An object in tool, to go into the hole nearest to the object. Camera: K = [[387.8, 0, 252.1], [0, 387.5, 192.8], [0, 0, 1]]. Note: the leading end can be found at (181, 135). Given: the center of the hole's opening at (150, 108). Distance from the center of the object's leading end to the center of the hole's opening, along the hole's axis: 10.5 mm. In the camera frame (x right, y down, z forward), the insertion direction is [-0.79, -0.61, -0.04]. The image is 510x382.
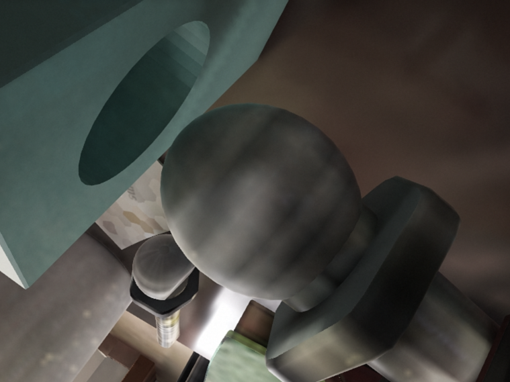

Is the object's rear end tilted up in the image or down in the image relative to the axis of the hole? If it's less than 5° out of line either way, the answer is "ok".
ok
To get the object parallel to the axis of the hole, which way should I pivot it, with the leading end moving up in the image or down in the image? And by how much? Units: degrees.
down, 2.0°
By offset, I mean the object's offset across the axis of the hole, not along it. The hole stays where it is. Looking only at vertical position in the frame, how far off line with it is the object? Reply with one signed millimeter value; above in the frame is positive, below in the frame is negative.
-0.7 mm
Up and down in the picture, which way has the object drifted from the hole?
Down
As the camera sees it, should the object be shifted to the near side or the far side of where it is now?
the near side
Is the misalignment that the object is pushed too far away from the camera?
Yes
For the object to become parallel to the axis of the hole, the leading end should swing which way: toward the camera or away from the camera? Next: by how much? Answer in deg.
toward, 0.6°
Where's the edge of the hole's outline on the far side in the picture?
(168, 122)
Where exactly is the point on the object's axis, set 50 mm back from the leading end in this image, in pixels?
(309, 241)
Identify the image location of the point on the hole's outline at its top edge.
(209, 30)
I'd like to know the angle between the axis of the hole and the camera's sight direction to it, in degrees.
73.2°
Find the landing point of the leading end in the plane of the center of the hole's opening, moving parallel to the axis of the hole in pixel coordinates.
(153, 113)
